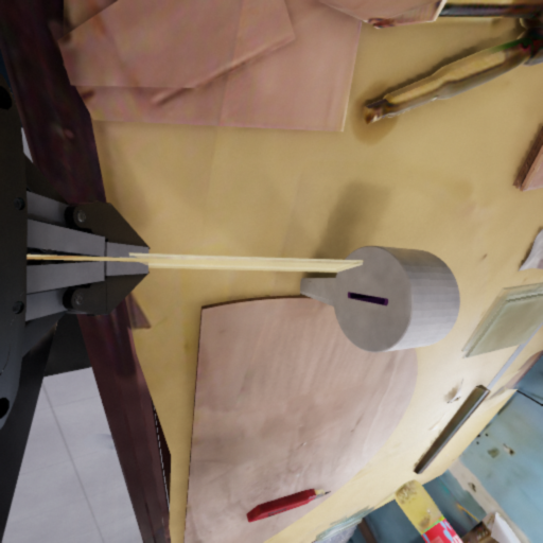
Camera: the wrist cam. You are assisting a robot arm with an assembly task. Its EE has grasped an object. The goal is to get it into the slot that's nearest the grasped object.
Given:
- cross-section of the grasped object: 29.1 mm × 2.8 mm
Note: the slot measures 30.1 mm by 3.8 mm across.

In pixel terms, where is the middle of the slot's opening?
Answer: (366, 298)

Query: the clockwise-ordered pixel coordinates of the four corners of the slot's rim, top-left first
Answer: (350, 292), (384, 298), (384, 304), (350, 298)

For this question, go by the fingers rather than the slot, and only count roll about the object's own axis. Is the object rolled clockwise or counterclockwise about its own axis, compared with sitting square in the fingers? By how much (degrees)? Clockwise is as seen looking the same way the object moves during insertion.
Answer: Counterclockwise, 11°

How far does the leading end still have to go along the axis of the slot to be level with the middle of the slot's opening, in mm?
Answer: 13 mm

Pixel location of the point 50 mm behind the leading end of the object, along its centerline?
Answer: (274, 264)

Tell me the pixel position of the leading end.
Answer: (350, 266)

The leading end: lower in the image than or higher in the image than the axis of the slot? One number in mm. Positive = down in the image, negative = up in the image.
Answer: -20

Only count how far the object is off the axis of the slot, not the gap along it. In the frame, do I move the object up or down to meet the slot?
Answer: down

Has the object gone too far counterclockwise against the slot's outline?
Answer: Yes

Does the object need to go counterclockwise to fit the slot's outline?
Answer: No

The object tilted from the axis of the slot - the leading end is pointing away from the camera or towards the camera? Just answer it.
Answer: Towards

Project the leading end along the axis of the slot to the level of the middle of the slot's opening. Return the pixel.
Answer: (366, 267)

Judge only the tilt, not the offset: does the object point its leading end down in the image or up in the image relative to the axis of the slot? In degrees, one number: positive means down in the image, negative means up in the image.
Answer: 0
